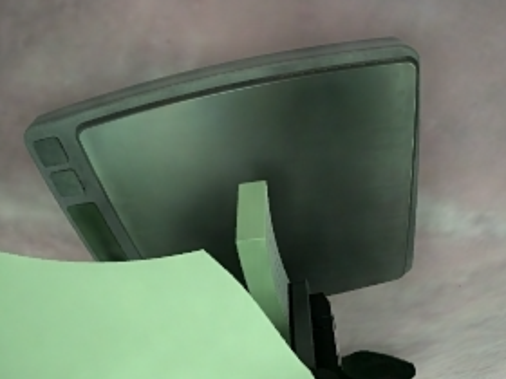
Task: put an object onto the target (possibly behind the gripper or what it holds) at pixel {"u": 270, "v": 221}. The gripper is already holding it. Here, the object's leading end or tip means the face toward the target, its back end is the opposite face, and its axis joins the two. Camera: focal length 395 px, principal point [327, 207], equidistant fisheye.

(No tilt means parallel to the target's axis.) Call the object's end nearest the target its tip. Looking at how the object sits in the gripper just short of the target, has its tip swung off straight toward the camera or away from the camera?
Its tip has swung 8.6° toward the camera.
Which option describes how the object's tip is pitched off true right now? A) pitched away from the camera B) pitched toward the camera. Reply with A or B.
B
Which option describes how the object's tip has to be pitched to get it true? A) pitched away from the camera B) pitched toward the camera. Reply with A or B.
A
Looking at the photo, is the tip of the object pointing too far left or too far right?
It's pointing too far right.
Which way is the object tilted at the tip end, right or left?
Right
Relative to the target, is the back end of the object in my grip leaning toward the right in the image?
No
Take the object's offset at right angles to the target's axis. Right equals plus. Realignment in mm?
1 mm
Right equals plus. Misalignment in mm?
-1 mm
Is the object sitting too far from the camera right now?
Yes
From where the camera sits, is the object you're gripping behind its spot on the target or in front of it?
Behind
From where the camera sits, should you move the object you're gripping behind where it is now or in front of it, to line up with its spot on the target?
In front
